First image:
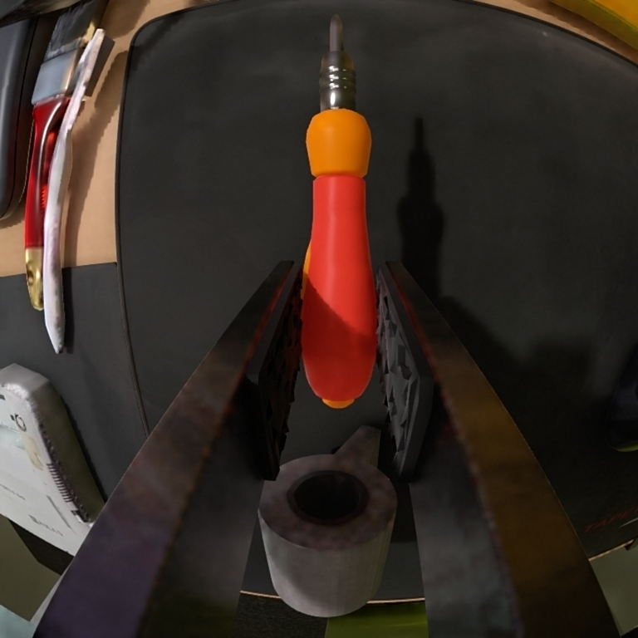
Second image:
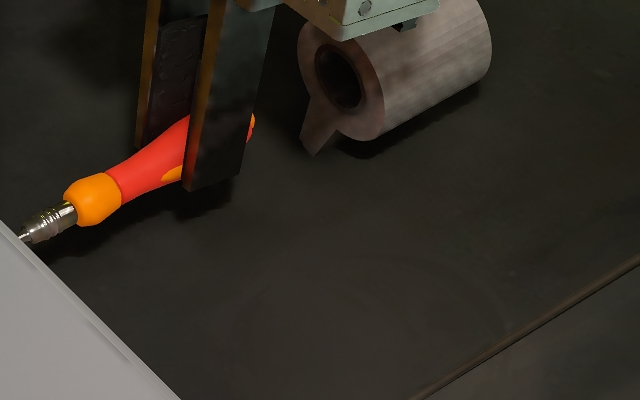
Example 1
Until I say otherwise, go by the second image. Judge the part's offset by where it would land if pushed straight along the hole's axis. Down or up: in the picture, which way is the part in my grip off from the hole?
up
